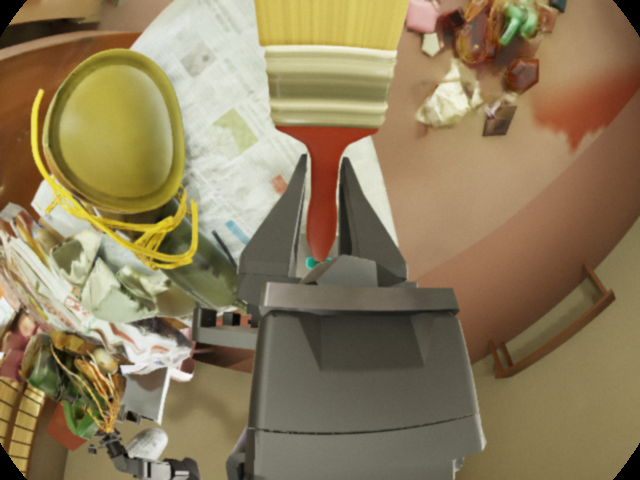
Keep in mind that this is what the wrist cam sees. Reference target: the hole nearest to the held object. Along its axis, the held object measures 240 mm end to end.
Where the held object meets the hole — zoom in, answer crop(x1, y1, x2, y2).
crop(270, 190, 370, 290)
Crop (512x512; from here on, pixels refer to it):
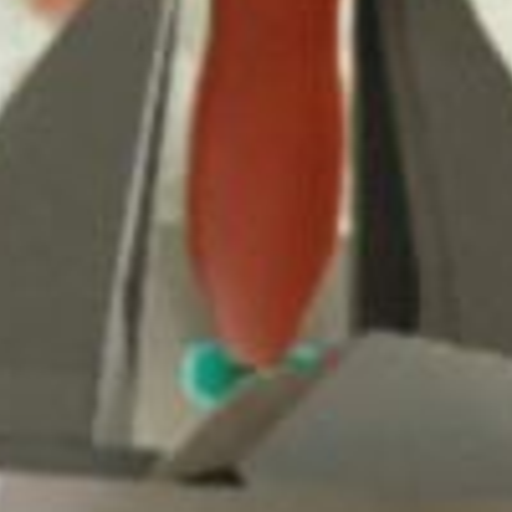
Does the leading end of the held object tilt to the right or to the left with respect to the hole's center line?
right
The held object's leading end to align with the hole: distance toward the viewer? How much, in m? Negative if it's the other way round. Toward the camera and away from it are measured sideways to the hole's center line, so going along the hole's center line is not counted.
-0.0022
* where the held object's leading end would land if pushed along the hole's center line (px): (247, 384)
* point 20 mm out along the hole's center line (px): (268, 324)
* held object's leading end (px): (254, 358)
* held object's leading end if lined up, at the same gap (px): (262, 349)
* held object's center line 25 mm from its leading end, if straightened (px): (271, 288)
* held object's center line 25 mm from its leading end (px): (258, 283)
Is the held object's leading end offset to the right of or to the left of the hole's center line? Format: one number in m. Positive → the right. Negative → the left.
-0.0010
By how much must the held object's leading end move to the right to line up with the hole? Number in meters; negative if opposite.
0.0010
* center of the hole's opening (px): (255, 375)
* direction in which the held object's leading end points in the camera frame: [-0.03, 0.55, 0.84]
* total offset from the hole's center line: 0.0025 m
